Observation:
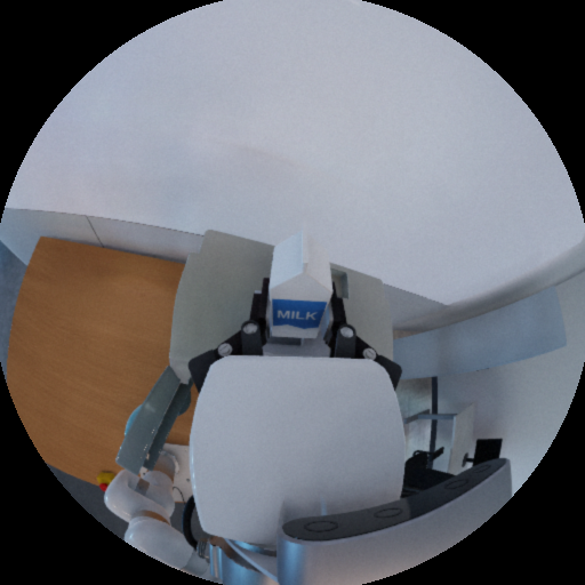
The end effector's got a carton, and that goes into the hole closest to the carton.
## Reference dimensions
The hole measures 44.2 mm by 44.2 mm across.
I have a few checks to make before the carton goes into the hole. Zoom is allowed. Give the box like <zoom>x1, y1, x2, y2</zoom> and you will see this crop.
<zoom>220, 190, 410, 380</zoom>
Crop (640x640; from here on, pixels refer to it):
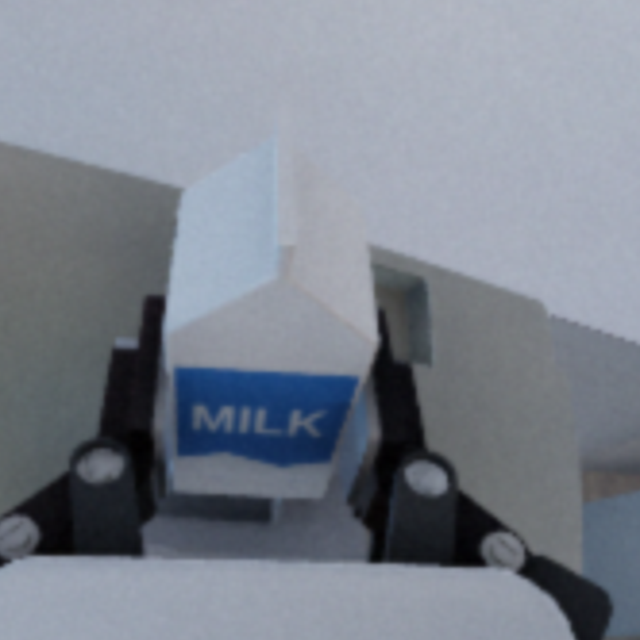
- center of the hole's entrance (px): (209, 451)
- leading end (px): (249, 432)
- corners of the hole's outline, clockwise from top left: (146, 384), (282, 394), (278, 524), (130, 513)
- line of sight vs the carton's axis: 30 degrees
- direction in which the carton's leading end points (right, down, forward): [-0.06, 0.60, 0.80]
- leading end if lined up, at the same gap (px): (209, 434)
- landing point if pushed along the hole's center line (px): (247, 450)
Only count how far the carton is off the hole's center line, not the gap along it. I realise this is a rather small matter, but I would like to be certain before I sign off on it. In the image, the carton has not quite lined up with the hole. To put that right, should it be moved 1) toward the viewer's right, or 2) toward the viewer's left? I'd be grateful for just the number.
2
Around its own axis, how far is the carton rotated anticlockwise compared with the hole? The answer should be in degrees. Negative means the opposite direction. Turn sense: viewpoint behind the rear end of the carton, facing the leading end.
1
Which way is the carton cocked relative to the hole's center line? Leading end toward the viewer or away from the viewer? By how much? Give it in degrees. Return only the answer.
5 degrees toward
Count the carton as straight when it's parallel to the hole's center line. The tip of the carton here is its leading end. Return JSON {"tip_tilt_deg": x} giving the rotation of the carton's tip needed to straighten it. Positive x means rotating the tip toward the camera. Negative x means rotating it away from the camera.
{"tip_tilt_deg": -5}
